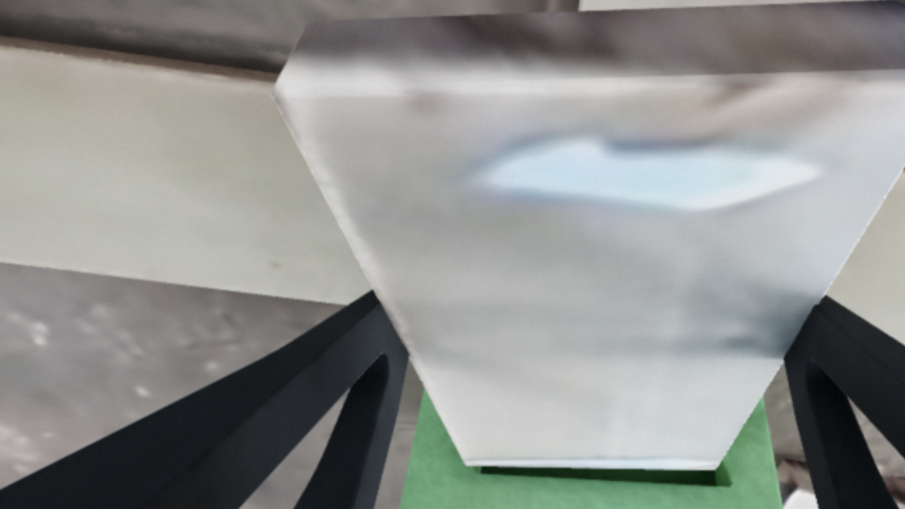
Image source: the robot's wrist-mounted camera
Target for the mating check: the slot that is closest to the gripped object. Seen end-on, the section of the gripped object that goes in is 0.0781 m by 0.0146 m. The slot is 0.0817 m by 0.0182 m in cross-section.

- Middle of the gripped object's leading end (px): (588, 444)
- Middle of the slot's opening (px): (602, 450)
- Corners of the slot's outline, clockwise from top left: (481, 415), (725, 428), (732, 487), (473, 473)
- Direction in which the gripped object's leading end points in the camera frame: [0.03, 0.64, 0.77]
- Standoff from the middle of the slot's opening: 5 mm
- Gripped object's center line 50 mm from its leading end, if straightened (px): (599, 381)
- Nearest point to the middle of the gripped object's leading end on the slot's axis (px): (604, 445)
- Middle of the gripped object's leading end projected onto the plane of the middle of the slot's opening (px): (587, 449)
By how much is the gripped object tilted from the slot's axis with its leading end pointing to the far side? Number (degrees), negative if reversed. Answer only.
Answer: 2
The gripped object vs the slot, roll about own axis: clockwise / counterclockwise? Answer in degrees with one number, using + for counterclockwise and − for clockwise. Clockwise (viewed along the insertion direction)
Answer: 1
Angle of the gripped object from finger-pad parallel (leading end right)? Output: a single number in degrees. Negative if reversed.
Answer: 0
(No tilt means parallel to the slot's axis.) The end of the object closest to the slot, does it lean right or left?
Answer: It leans right.
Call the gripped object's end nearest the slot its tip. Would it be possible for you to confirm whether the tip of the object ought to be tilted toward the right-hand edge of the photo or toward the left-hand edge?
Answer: It ought to be tilted toward the left-hand edge.
